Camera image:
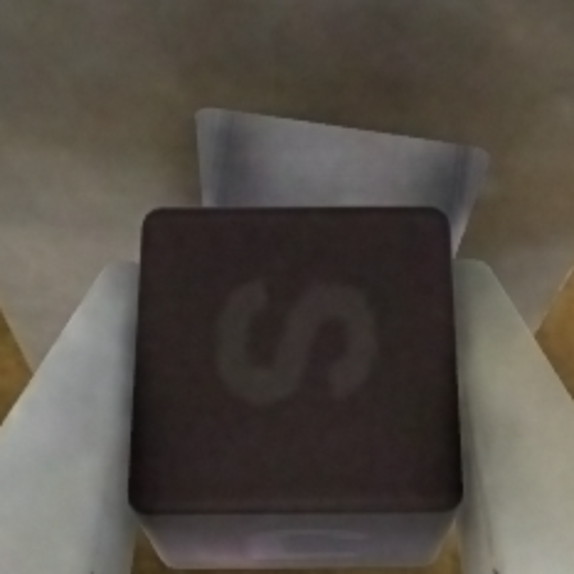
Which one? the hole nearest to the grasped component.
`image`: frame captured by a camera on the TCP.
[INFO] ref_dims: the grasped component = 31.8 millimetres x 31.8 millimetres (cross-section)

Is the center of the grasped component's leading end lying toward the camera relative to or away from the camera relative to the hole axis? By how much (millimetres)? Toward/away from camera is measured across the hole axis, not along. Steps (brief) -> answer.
Leading end at (298, 260), hole at (335, 192)
Gap along the axis ≈ 11.4 mm
Pushed straight in, it lands at (312, 171)
Its miss has a component of 17.7 px toward the camera
Scale that way ≈ 3.76 px/mm
Offset = 17.7 / 3.76 = 4.7 mm
Answer: Toward, 4.7 mm
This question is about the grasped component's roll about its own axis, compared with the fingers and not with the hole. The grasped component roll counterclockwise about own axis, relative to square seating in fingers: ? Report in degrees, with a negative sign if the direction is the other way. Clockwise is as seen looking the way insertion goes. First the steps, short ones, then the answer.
Across its leading end, its midline runs from (158, 260) to (437, 259)
Square in the fingers, that would run from (158, 260) to (437, 260)
So it's rolled about 0°
Answer: 0
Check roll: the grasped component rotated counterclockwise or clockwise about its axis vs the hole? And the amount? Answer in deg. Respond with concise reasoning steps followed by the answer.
Across its leading end, its midline runs from (158, 260) to (437, 259)
Matched to the hole, that would run from (158, 258) to (437, 262)
So it's rolled about 3° counterclockwise
Answer: Counterclockwise, 3°
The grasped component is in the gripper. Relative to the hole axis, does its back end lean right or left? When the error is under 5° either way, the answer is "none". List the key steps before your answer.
Leading end at (298, 260)
30 mm back along its center line: (297, 526)
If it were straight, that would be at (256, 524)
The difference has a component of 41.1 px right
At about 9.66 px/mm, that's 41.1 / 9.66 = 4.3 mm
Its back end leans asin(4.3 / 30) = 8° that way, so its leading end points left
Answer: Right
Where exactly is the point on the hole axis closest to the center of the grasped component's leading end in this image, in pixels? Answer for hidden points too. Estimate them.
(322, 279)
